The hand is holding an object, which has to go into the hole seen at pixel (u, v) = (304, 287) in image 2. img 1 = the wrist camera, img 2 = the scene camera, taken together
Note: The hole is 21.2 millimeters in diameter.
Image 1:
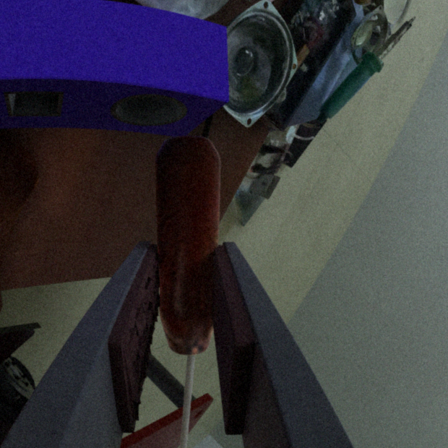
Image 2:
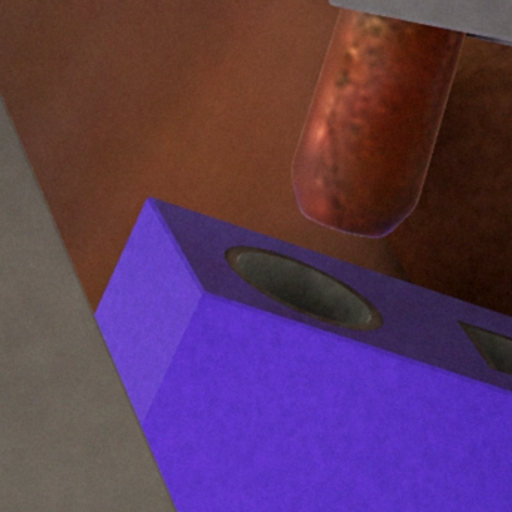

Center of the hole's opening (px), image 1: (148, 111)
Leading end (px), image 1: (187, 137)
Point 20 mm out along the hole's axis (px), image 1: (146, 166)
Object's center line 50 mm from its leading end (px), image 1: (185, 307)
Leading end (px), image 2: (341, 227)
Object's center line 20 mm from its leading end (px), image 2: (383, 90)
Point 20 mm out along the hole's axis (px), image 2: (360, 166)
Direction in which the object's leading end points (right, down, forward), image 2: [-0.28, 0.94, 0.18]
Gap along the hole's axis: 16 mm
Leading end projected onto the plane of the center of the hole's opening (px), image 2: (295, 324)
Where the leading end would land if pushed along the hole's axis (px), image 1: (188, 91)
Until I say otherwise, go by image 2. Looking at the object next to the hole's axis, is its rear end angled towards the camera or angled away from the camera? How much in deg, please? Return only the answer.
Away, 9°
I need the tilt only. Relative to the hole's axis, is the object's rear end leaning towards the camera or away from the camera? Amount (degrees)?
Away, 9°
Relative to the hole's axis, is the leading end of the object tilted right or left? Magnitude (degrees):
Right, 8°
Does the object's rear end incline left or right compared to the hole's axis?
Left
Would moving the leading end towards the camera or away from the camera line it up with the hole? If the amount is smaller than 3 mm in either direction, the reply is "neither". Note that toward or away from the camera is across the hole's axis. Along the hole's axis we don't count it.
Away
